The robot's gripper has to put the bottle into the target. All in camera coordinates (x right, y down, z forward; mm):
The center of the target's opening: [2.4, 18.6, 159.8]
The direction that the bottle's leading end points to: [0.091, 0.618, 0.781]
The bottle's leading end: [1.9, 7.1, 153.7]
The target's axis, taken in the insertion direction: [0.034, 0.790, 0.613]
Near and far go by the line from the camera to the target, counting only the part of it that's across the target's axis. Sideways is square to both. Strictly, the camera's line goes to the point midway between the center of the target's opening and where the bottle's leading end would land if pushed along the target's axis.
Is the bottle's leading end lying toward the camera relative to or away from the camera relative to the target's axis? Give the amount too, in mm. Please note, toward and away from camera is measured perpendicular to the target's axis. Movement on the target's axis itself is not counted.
away, 2.3 mm
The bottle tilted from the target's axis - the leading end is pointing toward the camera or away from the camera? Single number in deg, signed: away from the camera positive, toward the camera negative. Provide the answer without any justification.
14
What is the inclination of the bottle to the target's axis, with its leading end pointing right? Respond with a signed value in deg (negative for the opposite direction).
3
